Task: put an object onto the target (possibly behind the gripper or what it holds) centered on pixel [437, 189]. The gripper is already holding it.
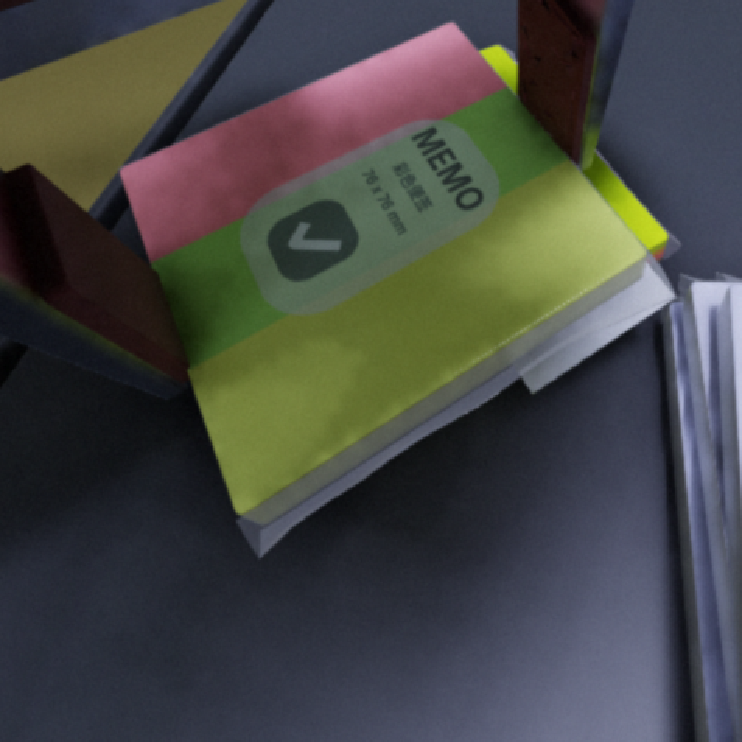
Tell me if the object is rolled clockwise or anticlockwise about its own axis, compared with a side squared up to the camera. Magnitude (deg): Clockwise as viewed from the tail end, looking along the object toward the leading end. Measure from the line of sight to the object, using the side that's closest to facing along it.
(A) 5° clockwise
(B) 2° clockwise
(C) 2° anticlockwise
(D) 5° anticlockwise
D

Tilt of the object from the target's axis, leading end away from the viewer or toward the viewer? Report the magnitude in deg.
Away, 3°

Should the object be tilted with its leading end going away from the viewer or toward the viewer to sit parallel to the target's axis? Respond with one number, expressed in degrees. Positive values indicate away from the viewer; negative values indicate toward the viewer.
-3

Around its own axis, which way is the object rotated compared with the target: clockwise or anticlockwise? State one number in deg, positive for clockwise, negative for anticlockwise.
0

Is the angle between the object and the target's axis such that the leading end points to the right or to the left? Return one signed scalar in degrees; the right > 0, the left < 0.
6

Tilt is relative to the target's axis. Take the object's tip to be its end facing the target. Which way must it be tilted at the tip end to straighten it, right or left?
left

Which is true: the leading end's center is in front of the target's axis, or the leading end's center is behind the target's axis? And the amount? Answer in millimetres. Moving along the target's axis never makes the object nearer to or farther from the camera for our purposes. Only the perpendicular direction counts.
In front, 14.9 mm

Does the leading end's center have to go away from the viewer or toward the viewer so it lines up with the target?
Away

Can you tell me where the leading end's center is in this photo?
(387, 235)

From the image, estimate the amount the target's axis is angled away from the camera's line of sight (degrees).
39°

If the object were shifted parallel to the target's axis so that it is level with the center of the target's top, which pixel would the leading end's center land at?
(391, 253)

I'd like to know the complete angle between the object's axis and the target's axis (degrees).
7°
